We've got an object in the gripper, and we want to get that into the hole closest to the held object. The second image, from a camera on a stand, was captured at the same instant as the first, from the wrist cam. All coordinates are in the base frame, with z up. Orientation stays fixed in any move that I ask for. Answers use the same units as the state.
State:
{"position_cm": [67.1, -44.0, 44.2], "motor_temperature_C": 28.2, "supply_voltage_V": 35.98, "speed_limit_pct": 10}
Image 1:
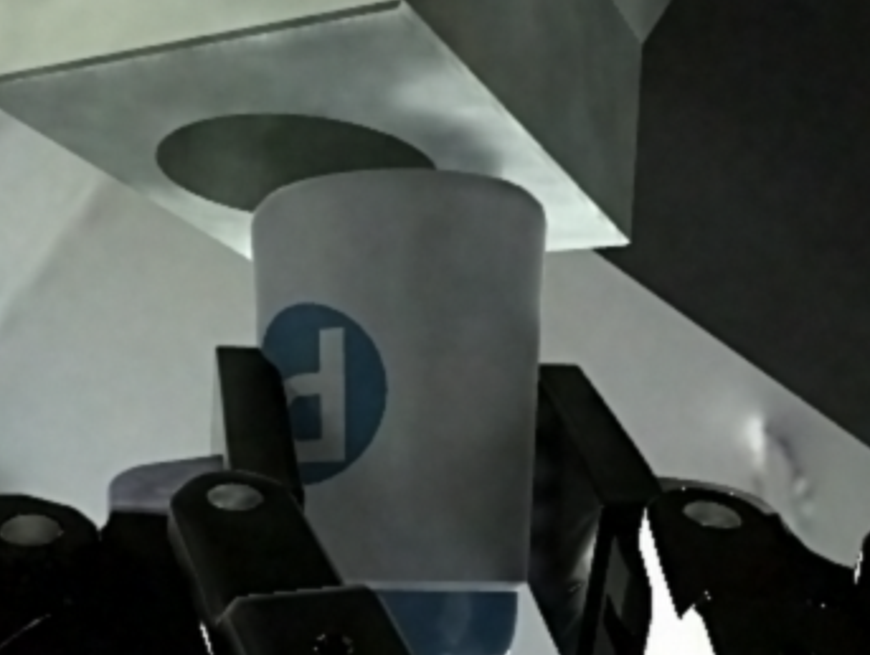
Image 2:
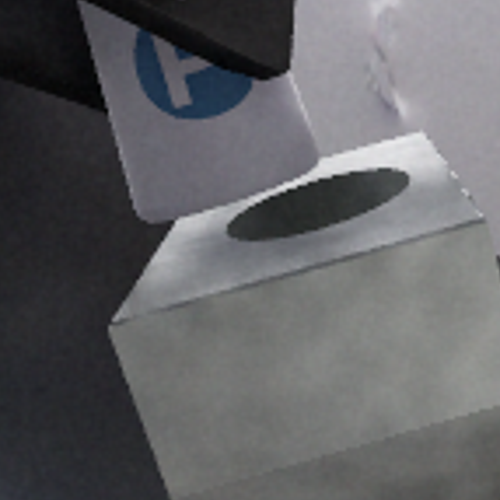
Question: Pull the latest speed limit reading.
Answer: 10%
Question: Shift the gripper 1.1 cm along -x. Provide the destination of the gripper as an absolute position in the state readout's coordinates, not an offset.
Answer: [66.0, -44.0, 44.2]
